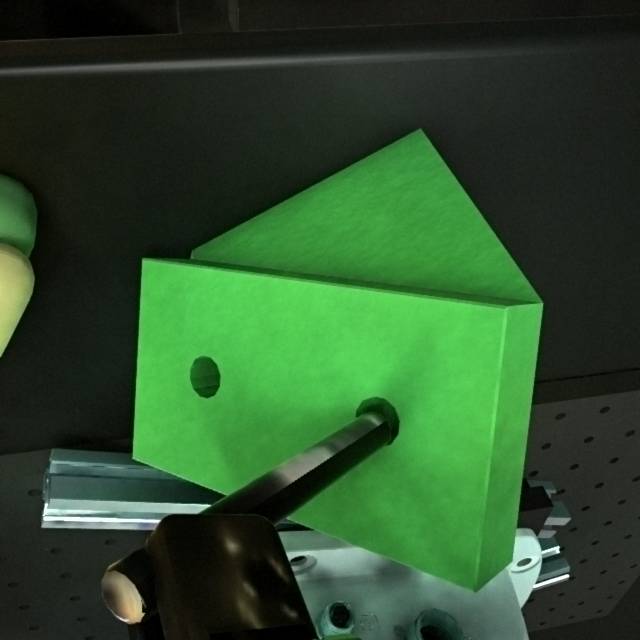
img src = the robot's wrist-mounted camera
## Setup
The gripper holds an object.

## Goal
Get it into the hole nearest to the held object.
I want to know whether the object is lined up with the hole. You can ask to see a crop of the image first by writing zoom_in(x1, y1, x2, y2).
zoom_in(310, 350, 450, 490)
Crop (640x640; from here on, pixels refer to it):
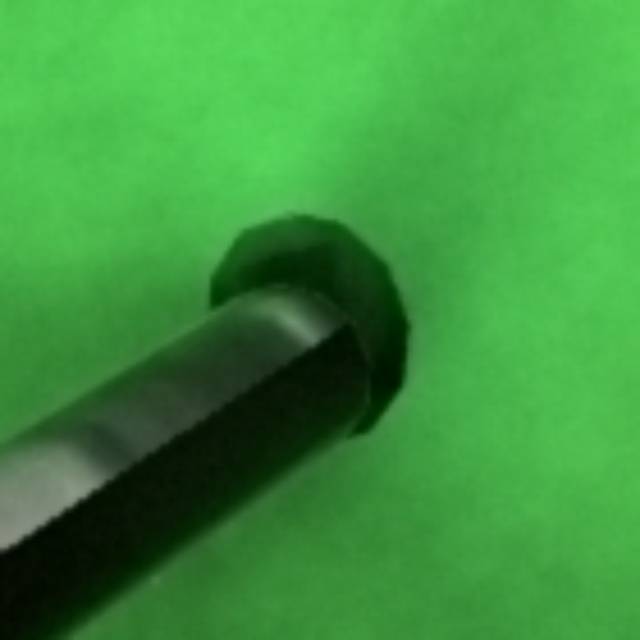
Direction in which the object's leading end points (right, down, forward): [0.50, -0.16, 0.85]
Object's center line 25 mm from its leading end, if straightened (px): [38, 445]
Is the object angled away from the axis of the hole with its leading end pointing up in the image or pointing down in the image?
Up
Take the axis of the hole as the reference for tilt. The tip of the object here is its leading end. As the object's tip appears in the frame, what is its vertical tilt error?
Tip tilted up
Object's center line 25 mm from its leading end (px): [86, 504]
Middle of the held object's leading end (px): [305, 358]
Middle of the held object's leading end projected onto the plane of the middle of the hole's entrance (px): [316, 355]
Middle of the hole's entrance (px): [305, 329]
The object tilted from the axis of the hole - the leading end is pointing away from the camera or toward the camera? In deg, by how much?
Away, 3.6°
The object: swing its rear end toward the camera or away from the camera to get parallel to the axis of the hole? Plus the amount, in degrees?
Away, 3.6°
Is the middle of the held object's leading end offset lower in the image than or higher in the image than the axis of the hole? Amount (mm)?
Lower, 1.6 mm
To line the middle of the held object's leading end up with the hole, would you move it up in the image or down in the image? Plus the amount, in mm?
Up, 1.6 mm
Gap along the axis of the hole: 1.2 mm
